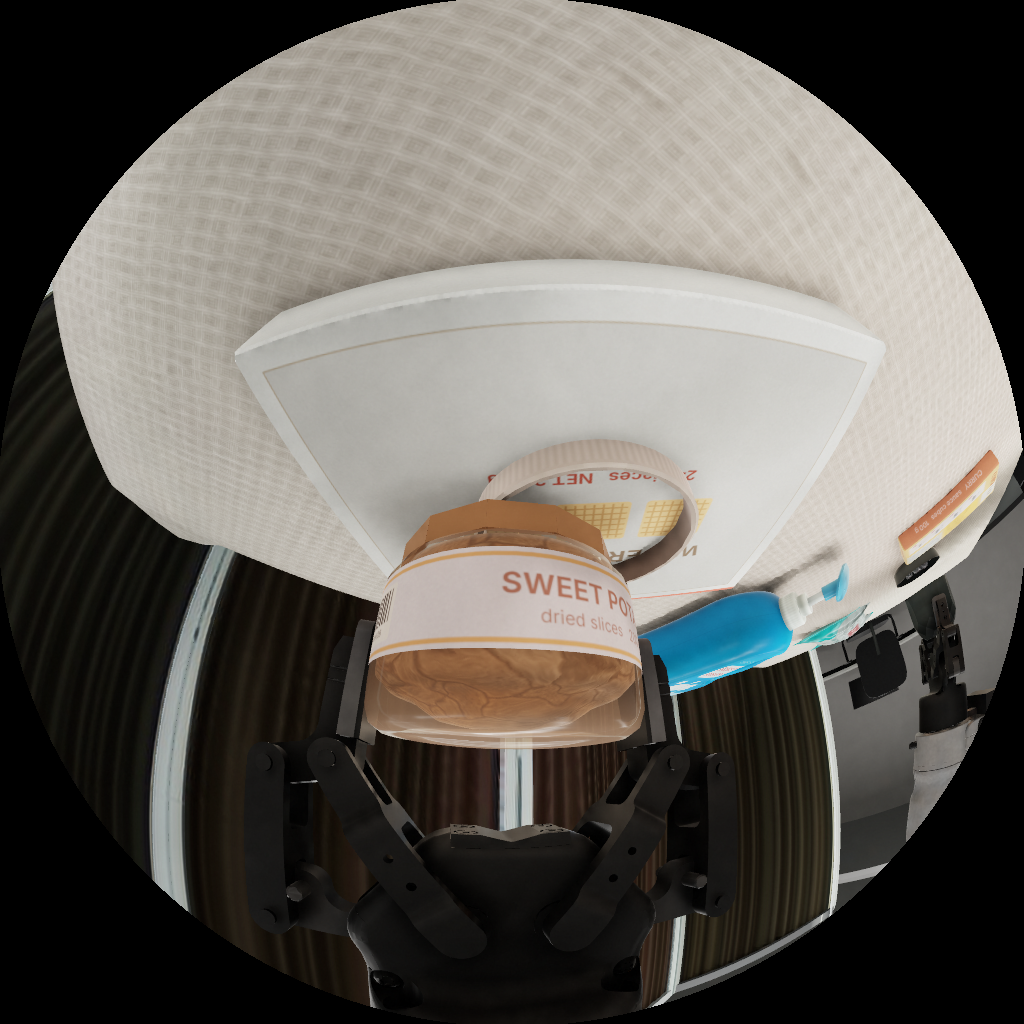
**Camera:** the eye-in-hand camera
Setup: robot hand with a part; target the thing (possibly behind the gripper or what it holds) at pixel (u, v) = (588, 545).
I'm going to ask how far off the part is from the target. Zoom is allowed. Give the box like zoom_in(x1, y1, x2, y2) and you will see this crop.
zoom_in(240, 340, 770, 870)
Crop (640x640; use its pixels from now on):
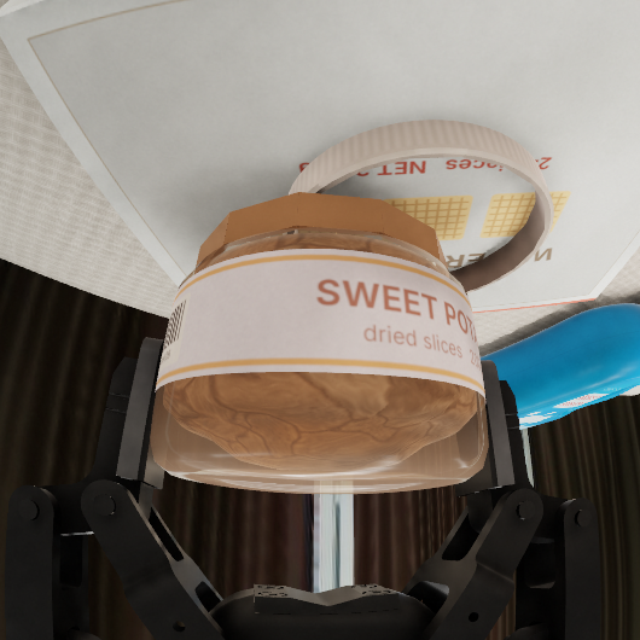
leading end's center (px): [323, 275]
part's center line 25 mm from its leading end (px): [321, 351]
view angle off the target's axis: 58°
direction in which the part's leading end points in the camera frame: [0.01, -0.76, 0.65]
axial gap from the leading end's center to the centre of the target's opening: 4.9 mm
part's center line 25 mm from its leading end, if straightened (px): [321, 352]
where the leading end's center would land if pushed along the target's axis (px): [323, 261]
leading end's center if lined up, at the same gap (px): [423, 261]
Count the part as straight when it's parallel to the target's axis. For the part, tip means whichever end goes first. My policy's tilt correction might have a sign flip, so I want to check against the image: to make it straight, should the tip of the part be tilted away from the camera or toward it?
The tip should be tilted toward the camera.
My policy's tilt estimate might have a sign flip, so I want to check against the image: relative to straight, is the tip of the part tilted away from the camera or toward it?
The tip is tilted away from the camera.
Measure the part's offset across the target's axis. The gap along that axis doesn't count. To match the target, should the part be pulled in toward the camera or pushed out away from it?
Pulled in
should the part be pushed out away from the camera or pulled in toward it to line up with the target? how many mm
pulled in toward the camera, 4.9 mm
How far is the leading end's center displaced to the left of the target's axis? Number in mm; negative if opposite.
30.3
